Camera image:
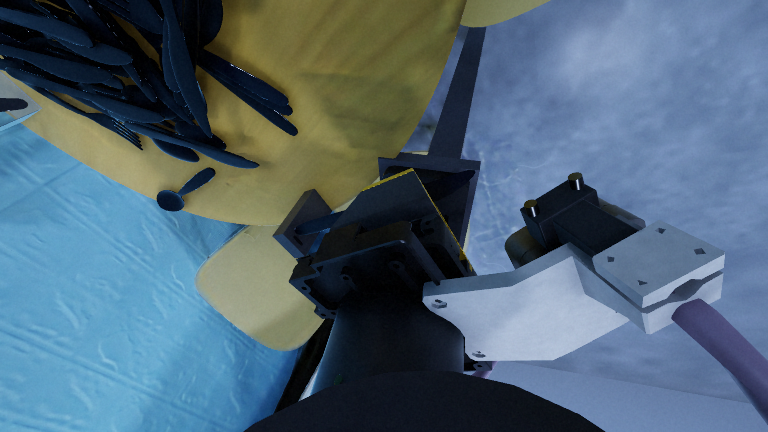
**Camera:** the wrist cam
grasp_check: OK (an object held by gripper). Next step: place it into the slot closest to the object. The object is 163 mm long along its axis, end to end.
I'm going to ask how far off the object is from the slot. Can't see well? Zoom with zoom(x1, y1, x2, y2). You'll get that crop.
zoom(270, 170, 370, 270)
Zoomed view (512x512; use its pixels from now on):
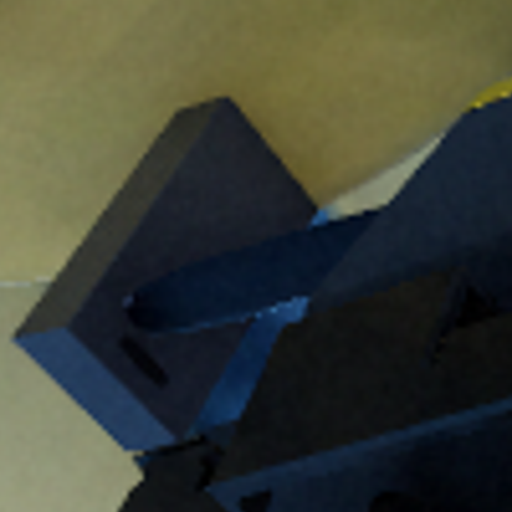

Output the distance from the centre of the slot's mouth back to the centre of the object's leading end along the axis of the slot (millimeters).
0.4 mm

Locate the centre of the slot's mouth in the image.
(143, 361)

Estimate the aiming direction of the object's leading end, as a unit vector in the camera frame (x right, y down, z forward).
[-0.84, 0.23, 0.50]

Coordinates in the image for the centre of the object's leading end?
(135, 317)

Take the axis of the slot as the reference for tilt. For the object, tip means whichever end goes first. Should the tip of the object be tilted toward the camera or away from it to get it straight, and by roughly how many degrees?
Away from the camera, 2°

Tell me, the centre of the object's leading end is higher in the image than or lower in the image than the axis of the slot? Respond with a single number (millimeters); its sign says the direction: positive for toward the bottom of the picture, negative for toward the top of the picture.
-7.7

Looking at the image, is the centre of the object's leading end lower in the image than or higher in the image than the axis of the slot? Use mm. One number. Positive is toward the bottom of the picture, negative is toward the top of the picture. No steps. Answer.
-7.7

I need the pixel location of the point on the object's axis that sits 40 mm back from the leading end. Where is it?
(306, 266)

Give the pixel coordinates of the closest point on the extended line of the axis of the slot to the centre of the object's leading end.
(145, 361)

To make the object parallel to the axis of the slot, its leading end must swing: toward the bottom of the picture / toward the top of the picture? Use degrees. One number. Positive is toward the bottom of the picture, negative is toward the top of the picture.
-4

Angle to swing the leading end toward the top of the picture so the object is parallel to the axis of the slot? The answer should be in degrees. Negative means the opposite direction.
4
